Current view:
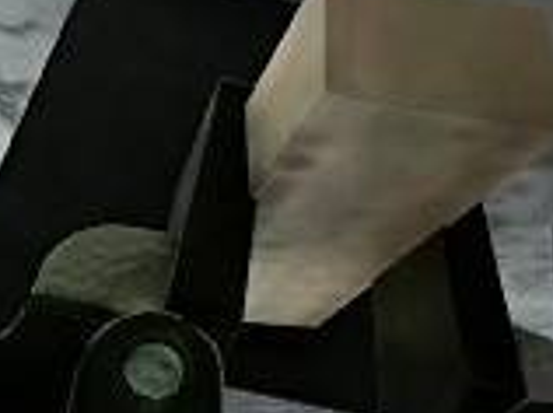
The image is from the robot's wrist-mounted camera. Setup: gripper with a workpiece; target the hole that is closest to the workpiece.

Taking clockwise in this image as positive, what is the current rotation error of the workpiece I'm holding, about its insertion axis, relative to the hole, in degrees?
-8.6°

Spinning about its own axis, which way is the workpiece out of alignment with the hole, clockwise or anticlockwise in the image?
It's out anticlockwise.

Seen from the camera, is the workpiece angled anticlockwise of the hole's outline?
Yes

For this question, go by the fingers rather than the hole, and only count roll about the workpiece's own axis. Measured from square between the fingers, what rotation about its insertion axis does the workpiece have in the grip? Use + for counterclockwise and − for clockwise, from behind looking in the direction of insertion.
8.5°

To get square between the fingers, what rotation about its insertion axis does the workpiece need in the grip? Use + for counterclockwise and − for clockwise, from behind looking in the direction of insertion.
-8.5°
